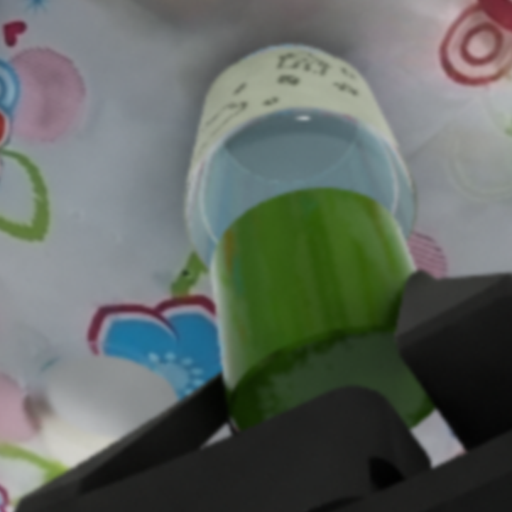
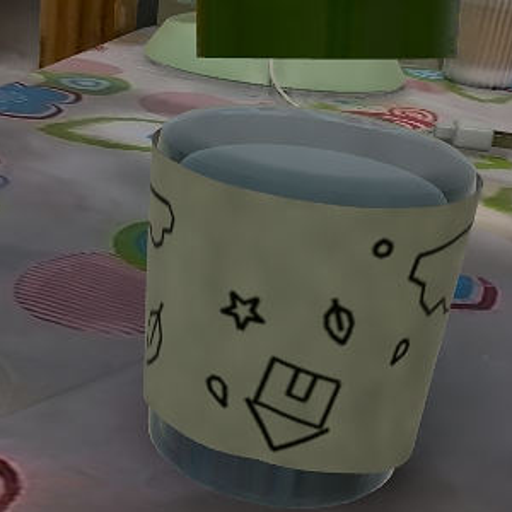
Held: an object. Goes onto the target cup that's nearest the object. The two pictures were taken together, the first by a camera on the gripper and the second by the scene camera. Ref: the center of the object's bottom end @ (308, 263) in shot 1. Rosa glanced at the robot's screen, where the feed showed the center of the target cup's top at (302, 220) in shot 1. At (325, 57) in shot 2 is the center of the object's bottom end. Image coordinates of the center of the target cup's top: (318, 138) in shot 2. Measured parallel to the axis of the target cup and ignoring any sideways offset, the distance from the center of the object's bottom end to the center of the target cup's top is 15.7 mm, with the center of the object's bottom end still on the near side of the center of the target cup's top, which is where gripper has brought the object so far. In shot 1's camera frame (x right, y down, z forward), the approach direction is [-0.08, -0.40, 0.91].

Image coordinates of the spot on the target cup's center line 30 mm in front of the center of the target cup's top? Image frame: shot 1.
(311, 284)

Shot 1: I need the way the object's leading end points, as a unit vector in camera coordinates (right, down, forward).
[-0.17, -0.54, 0.82]

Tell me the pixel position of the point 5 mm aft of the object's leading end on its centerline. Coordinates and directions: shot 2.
(325, 31)

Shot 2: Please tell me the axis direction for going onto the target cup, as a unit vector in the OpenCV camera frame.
[-0.11, 0.91, 0.40]

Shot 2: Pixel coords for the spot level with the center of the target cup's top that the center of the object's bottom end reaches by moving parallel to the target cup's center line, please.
(313, 133)

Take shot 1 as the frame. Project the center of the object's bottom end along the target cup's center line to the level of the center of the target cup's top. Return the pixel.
(304, 231)

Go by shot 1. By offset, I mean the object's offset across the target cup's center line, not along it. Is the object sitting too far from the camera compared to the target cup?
Yes

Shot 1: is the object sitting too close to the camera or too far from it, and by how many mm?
too far from the camera, 3.7 mm

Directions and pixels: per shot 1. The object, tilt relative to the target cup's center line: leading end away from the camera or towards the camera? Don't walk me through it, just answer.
Towards

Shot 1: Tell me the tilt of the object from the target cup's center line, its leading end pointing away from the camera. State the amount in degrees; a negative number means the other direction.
-10

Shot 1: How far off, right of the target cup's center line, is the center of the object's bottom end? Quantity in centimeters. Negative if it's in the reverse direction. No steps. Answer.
0.02

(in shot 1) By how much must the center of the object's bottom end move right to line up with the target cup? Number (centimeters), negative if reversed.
-0.02

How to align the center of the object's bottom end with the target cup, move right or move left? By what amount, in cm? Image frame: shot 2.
0.13 cm right
